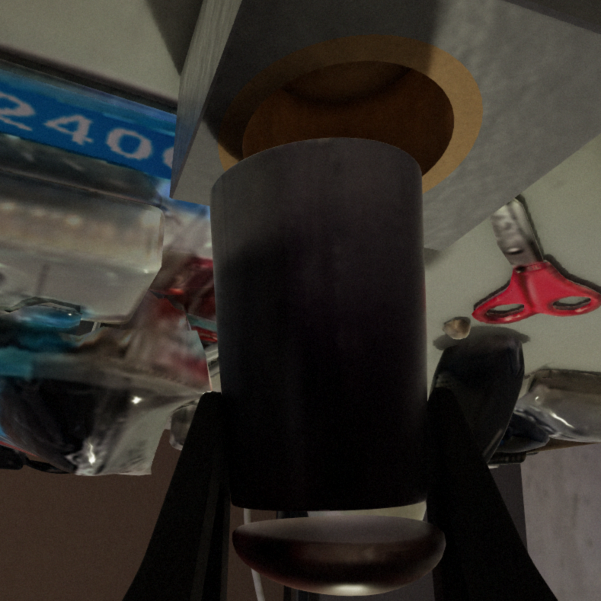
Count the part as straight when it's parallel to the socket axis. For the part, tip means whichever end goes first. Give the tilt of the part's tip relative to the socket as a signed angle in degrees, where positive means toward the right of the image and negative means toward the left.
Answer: -3°
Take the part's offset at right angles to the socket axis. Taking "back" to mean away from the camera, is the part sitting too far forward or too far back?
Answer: too far forward
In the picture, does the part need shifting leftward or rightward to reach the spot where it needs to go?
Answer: It needs shifting rightward.
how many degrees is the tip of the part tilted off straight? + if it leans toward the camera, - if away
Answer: +9°
